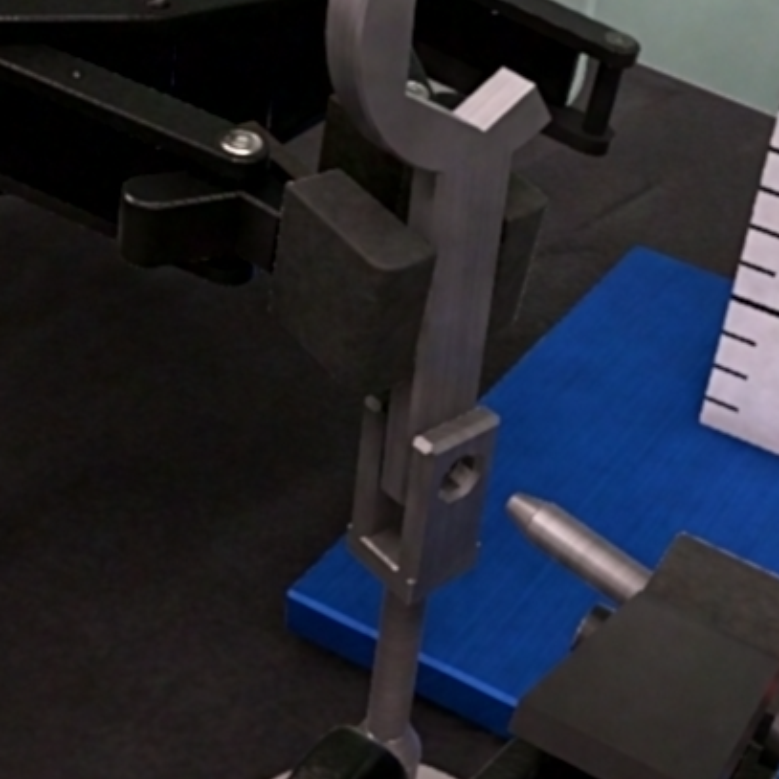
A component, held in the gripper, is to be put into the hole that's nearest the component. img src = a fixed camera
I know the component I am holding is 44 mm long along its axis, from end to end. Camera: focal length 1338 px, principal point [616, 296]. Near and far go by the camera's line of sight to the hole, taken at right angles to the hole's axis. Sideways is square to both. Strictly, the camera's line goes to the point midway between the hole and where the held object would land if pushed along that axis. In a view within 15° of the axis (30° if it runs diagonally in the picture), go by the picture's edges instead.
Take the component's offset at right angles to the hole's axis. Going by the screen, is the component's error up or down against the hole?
The error is up on the screen.

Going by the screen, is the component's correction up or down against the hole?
The correction is down on the screen.

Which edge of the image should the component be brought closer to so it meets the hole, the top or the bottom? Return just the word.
bottom

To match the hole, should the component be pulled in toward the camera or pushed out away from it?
Pushed out

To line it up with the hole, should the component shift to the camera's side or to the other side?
the other side

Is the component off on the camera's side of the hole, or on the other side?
the camera's side

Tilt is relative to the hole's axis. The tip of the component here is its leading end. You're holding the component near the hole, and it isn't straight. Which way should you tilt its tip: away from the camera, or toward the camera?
away

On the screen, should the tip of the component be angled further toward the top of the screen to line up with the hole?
Yes

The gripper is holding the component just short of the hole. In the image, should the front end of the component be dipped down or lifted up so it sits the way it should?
up

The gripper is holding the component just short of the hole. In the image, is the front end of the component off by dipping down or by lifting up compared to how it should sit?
down
